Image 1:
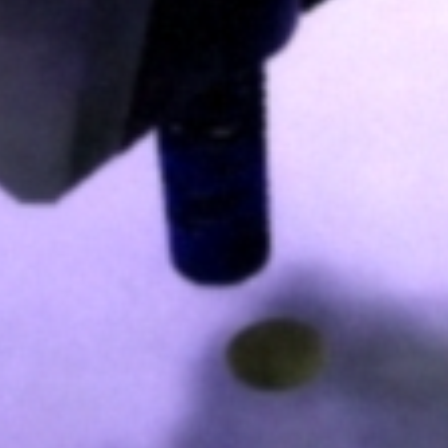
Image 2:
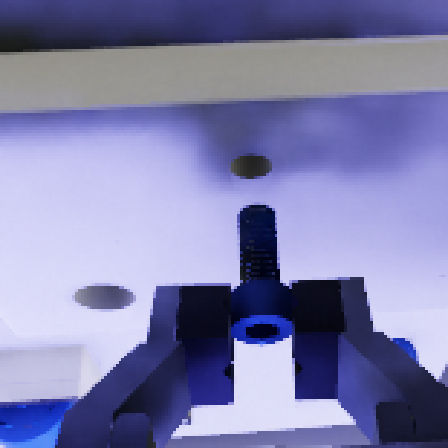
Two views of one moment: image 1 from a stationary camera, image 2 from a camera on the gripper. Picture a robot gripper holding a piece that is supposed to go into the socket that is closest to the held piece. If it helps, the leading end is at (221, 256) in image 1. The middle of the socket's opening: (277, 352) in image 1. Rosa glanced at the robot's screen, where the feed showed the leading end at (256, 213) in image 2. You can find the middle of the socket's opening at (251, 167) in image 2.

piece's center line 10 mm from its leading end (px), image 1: (213, 151)
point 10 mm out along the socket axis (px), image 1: (267, 262)
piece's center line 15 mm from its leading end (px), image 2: (259, 273)
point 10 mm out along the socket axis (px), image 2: (253, 206)
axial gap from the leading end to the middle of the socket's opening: 9.2 mm
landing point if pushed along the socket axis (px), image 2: (254, 178)
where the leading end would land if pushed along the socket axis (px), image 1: (233, 338)
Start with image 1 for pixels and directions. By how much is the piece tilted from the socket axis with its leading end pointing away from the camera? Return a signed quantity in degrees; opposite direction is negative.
+2
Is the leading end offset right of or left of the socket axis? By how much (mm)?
3.7 mm left
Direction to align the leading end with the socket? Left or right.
right
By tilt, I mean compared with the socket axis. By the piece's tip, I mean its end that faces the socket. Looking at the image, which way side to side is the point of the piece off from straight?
Left
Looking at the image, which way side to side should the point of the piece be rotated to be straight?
Right
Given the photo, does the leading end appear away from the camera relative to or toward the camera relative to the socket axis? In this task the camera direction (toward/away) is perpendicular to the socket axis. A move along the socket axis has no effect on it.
away
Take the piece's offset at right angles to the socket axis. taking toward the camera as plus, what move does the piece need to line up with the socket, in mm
+2.4 mm
